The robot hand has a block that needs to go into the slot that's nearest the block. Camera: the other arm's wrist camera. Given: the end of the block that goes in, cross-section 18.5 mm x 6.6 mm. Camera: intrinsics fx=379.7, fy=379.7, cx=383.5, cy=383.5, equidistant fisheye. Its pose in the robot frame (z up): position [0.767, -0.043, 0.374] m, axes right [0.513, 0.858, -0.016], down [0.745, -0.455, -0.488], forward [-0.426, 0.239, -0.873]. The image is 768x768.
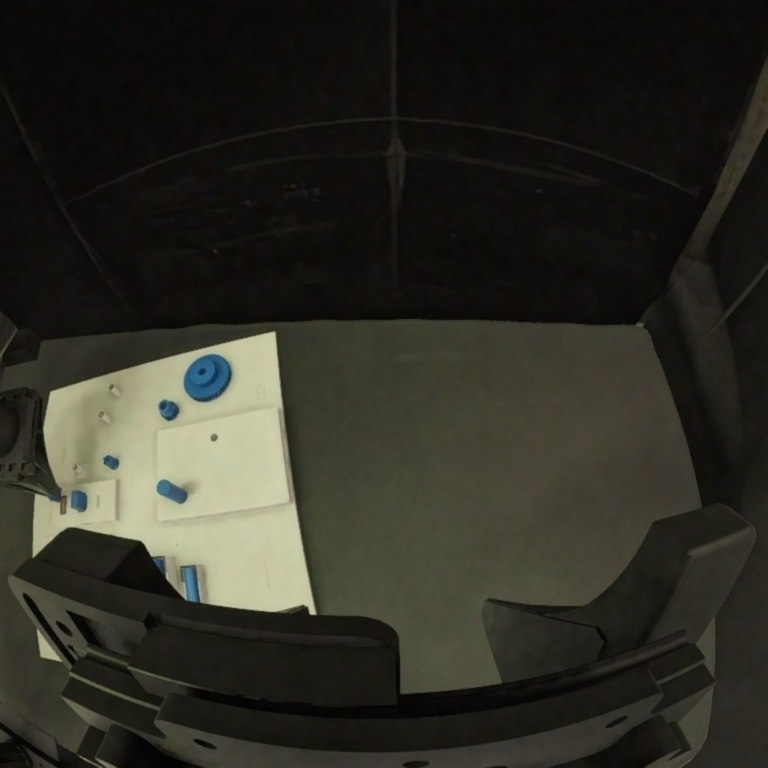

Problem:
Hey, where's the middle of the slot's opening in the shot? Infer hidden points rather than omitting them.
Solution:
[63, 505]

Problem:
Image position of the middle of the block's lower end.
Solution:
[59, 495]

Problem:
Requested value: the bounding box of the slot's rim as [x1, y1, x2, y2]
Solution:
[61, 497, 65, 512]

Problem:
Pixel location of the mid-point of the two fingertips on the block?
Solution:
[54, 492]

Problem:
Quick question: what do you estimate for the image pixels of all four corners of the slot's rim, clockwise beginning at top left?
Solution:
[61, 497], [65, 497], [65, 512], [61, 512]

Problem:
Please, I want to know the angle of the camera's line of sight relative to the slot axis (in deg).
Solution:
48

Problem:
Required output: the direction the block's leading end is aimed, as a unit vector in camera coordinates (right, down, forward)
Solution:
[-0.13, 0.53, 0.84]

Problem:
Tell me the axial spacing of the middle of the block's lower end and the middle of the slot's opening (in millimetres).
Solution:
9.5

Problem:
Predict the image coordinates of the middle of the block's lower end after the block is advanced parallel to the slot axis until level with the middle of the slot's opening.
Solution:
[64, 497]

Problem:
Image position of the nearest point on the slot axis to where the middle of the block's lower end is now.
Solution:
[58, 503]

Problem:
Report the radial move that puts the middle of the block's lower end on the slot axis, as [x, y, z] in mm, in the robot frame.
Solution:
[9.2, -3.5, 0.0]

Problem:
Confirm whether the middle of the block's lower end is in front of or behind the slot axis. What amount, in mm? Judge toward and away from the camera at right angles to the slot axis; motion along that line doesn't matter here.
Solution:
2.6 mm behind

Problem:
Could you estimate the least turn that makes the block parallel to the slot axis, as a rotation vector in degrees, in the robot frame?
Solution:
[9, -2, 0]

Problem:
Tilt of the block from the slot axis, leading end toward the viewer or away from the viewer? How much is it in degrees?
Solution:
8° away

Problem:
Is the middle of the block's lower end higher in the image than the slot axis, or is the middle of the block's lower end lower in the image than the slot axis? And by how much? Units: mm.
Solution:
9.4 mm higher

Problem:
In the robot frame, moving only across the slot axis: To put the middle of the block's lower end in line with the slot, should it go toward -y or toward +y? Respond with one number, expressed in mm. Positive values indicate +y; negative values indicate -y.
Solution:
-3.5

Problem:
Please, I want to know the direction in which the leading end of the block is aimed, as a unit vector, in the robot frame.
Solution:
[-0.03, -0.15, -0.99]

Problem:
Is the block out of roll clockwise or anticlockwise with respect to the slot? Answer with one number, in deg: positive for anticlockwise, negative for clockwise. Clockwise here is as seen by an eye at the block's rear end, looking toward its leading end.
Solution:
-2

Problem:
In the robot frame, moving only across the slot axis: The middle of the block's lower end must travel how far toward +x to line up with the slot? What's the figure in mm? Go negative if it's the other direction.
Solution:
9.2

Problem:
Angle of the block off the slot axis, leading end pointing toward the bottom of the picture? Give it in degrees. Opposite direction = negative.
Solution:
4
